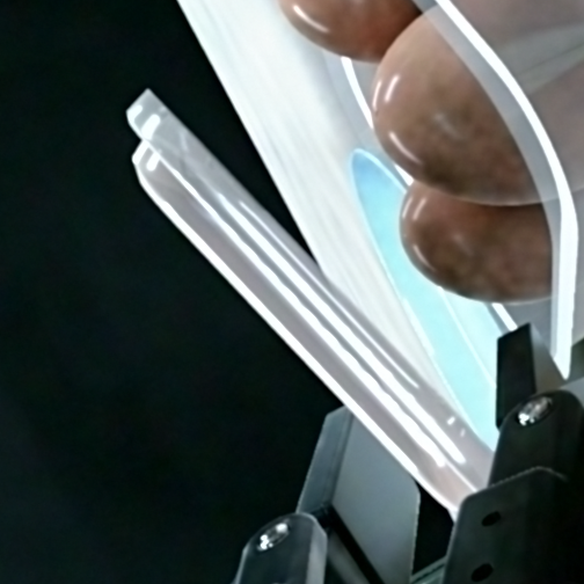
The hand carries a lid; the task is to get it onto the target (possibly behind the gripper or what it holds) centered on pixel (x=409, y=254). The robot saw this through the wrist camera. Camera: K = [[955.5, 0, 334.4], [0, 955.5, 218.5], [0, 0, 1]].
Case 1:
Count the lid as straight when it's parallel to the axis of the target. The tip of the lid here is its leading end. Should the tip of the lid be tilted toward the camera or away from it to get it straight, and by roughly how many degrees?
Away from the camera, 4°
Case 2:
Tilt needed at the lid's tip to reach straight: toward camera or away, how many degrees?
Away, 4°
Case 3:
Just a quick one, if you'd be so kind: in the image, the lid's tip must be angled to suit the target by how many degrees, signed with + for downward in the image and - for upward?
+15°
